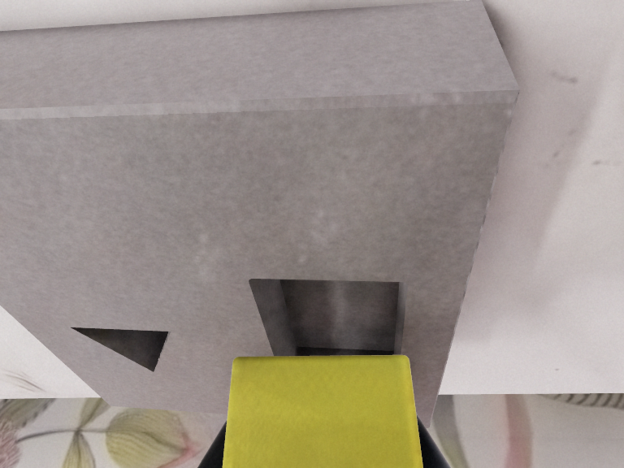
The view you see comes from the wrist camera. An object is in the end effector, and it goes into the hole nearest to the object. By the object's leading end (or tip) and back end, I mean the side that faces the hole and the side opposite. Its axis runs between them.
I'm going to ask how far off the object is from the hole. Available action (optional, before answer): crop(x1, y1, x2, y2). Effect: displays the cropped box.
crop(90, 98, 460, 468)
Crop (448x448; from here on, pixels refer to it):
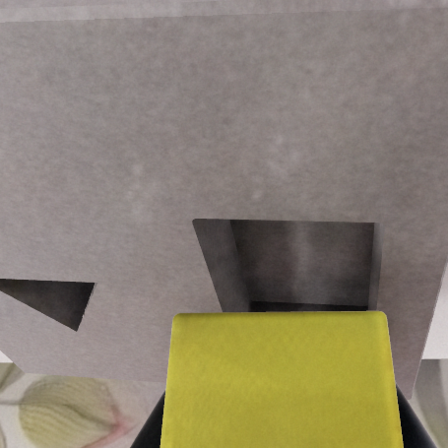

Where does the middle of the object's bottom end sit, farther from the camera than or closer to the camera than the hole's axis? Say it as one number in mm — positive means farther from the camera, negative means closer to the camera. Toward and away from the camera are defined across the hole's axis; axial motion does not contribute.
-0.1

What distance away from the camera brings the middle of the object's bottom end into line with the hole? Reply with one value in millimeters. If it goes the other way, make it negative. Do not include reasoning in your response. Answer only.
0.1

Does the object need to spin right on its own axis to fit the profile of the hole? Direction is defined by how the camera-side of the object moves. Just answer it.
no

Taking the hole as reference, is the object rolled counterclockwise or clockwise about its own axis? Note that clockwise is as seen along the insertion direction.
clockwise

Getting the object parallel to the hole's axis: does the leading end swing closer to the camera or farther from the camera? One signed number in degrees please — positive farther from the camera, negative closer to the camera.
9

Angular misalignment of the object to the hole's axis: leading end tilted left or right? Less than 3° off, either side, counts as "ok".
left

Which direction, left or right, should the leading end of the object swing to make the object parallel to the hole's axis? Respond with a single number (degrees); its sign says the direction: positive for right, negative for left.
6

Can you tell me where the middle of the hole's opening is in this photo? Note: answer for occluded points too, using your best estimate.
(296, 310)

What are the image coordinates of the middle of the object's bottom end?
(279, 360)

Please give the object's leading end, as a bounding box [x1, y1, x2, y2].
[171, 308, 387, 392]

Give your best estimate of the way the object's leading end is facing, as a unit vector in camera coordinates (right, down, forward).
[0.00, -0.83, 0.55]

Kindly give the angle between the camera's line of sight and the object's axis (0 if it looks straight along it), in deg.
77

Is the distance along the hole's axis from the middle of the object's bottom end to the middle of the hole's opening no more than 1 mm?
no

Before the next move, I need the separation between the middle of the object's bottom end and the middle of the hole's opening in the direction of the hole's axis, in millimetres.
10.3

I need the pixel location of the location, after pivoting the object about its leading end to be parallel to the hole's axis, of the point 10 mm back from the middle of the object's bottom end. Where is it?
(274, 418)

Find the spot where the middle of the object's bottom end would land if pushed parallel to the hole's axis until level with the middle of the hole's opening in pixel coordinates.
(284, 309)
